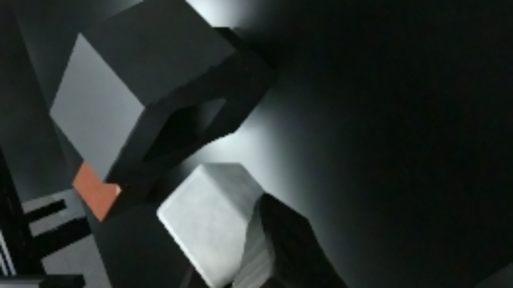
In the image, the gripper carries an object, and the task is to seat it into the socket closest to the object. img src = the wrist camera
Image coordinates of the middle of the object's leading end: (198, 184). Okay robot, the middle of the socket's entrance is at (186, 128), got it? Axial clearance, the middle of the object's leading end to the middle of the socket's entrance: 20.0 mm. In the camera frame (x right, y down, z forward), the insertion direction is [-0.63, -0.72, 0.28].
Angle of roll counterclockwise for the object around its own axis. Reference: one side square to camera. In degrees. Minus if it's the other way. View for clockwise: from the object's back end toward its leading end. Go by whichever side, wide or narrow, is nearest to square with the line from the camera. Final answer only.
24
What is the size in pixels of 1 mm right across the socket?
2.5
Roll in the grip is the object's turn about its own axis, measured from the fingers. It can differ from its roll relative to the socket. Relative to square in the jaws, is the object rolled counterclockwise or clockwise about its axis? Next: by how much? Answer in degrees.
Clockwise, 9°
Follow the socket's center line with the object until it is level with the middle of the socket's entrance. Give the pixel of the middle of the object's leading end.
(166, 146)
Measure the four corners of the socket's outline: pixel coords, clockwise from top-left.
(172, 110), (229, 95), (196, 142), (139, 164)
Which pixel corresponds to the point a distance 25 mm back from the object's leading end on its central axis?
(240, 236)
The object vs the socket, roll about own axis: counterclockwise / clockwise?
Clockwise
